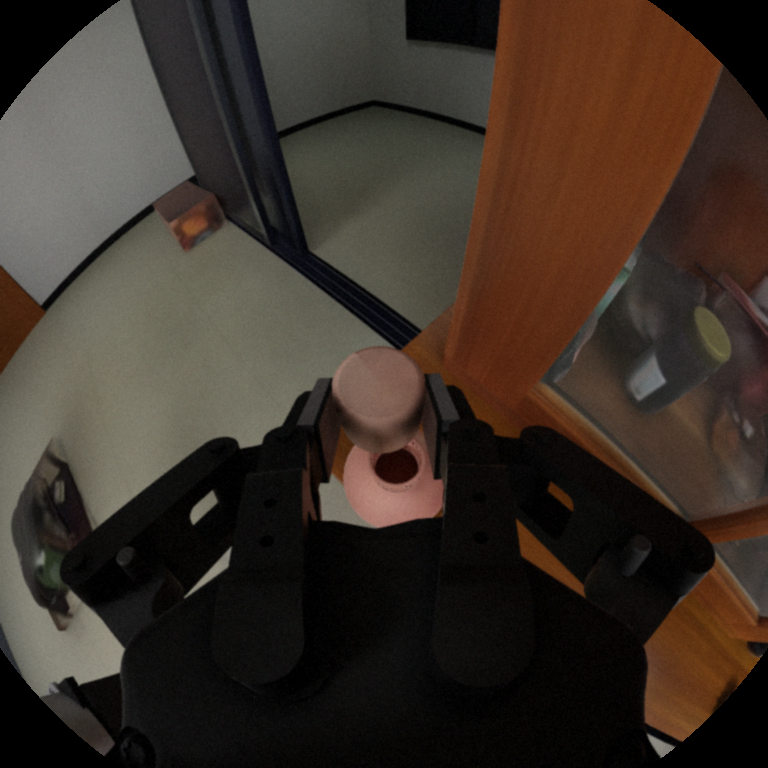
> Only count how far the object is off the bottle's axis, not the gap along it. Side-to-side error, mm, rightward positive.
-6.1 mm
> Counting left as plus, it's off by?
6.1 mm
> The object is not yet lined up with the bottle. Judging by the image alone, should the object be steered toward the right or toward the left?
Toward the right
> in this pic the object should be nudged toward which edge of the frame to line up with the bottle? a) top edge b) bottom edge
b
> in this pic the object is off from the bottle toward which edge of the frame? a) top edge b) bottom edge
a
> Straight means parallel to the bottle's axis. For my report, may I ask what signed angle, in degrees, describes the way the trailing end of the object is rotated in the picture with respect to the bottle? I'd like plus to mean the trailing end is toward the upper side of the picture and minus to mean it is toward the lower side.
+5.1°
